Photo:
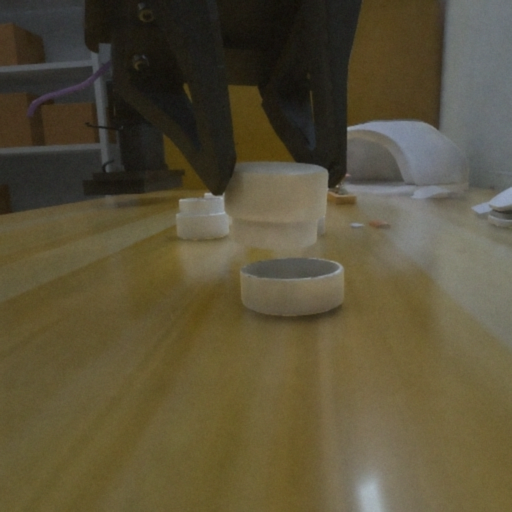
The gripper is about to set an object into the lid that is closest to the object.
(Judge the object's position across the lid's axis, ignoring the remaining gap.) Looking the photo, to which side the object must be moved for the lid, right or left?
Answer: Right

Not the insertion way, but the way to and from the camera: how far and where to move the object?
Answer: 8.4 mm closer to the camera

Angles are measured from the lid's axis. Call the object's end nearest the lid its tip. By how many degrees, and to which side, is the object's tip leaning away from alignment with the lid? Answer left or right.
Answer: 4 degrees, left

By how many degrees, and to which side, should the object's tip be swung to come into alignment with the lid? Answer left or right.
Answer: 4 degrees, right

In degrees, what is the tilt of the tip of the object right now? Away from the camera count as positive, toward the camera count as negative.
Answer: +6°
